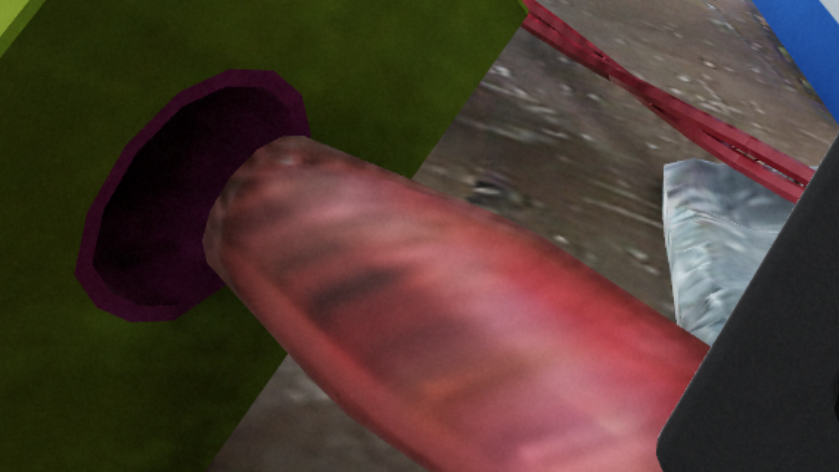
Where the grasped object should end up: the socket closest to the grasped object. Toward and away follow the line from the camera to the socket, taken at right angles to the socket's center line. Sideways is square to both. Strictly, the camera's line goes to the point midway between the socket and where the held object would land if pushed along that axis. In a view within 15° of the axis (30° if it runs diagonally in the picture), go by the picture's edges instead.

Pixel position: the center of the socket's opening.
[201, 198]
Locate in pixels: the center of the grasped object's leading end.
[263, 203]
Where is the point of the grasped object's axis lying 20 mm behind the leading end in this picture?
[437, 319]
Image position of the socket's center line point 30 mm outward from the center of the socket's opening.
[465, 366]
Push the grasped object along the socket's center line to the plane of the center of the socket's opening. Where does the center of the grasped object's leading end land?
[218, 175]
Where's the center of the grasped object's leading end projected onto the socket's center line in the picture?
[246, 226]
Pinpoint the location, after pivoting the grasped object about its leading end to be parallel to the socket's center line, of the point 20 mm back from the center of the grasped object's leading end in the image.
[439, 314]
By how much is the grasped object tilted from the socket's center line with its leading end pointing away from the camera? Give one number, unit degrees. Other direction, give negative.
-1
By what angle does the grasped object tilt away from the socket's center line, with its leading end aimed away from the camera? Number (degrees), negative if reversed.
-1
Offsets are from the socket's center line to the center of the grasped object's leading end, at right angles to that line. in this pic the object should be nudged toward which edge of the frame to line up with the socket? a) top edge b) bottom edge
b
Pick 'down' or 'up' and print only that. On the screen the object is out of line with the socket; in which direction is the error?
up
